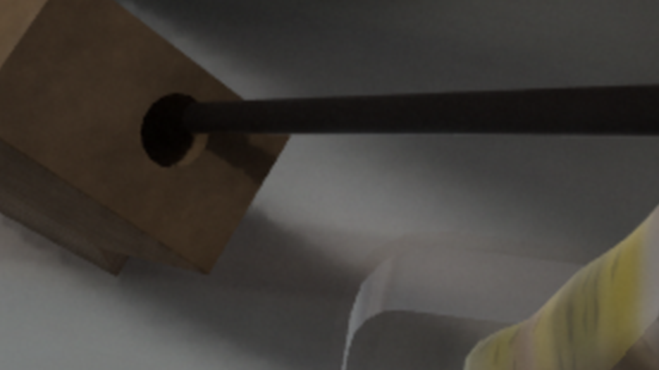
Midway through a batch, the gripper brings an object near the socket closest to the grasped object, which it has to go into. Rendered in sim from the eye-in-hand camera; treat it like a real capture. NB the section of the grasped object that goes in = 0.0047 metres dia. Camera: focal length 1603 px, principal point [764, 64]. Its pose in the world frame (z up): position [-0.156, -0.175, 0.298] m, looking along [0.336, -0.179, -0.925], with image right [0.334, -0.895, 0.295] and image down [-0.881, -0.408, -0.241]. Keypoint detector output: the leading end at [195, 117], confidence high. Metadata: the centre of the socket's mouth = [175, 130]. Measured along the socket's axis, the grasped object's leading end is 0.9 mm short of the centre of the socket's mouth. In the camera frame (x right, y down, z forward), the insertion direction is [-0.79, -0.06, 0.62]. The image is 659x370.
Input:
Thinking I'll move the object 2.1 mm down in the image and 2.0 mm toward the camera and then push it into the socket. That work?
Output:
No. Swing the object's rear end 5.4° down in the image, pivoting on its leading end. Then make that move, and guide it straight in.

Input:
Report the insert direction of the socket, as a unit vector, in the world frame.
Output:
[0.00, 0.62, -0.79]

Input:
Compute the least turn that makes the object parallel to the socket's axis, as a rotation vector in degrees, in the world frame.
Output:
[2, -4, -3]

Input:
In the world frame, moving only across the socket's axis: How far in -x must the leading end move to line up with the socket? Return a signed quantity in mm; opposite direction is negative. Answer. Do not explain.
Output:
2.6
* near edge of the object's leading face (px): [180, 115]
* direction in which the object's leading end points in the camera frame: [-0.80, 0.03, 0.60]
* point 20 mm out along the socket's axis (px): [262, 144]
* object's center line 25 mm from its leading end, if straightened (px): [306, 134]
